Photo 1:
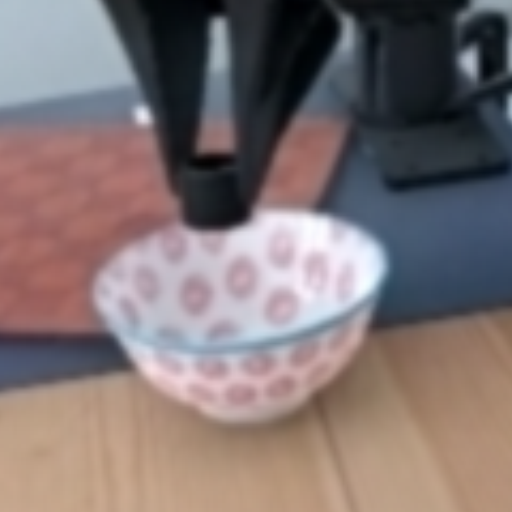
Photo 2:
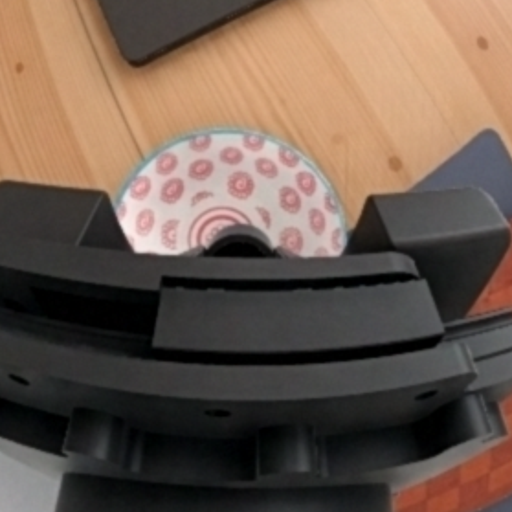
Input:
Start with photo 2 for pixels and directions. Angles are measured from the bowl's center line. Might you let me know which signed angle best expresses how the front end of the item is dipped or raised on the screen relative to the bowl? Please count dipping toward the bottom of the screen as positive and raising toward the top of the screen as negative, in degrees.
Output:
-7°
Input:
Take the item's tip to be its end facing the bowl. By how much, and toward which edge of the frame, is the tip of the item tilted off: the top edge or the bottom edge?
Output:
7° toward the top edge
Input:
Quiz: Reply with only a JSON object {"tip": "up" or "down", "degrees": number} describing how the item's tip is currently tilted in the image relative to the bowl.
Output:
{"tip": "up", "degrees": 7}
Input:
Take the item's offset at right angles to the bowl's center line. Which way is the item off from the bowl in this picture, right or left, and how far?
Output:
Right, 7.3 mm
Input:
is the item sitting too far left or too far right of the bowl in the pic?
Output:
too far right
